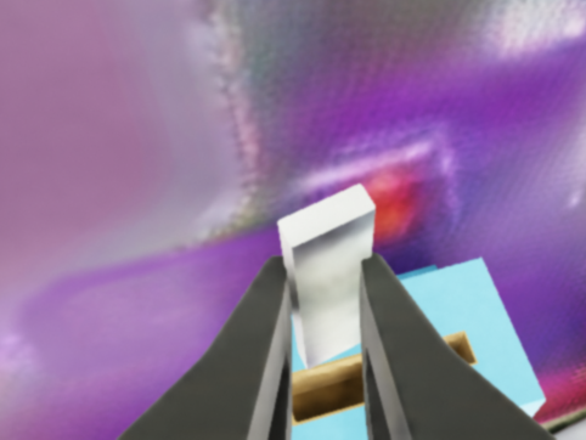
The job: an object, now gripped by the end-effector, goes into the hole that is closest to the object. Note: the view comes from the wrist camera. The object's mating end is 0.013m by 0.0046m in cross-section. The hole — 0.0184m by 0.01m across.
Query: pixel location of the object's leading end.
[331, 345]
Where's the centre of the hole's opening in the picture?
[330, 388]
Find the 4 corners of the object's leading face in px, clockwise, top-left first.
[296, 349], [354, 321], [365, 340], [307, 370]
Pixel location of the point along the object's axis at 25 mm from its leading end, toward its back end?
[329, 297]
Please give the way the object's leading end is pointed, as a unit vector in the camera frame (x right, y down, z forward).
[0.02, 0.56, 0.83]
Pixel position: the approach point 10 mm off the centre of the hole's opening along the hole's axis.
[328, 374]
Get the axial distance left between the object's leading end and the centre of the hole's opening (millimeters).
17.7
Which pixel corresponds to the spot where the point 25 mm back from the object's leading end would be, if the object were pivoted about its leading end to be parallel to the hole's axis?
[327, 295]
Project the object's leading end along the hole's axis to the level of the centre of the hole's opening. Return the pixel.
[332, 372]
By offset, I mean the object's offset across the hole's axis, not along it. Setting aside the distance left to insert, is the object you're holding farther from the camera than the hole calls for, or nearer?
Farther
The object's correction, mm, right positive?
-0.9 mm
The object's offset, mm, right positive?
0.9 mm
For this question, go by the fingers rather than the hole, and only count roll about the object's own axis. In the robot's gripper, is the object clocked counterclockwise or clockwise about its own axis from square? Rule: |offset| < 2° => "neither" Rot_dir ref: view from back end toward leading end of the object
counterclockwise
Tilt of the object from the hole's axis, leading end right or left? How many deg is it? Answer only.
1° left
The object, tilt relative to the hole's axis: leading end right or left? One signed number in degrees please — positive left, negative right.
1
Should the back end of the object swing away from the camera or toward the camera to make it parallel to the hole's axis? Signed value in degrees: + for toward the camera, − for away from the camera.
-1
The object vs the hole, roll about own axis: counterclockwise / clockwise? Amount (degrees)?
11° counterclockwise
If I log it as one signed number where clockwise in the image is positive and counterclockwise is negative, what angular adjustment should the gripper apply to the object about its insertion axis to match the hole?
11°
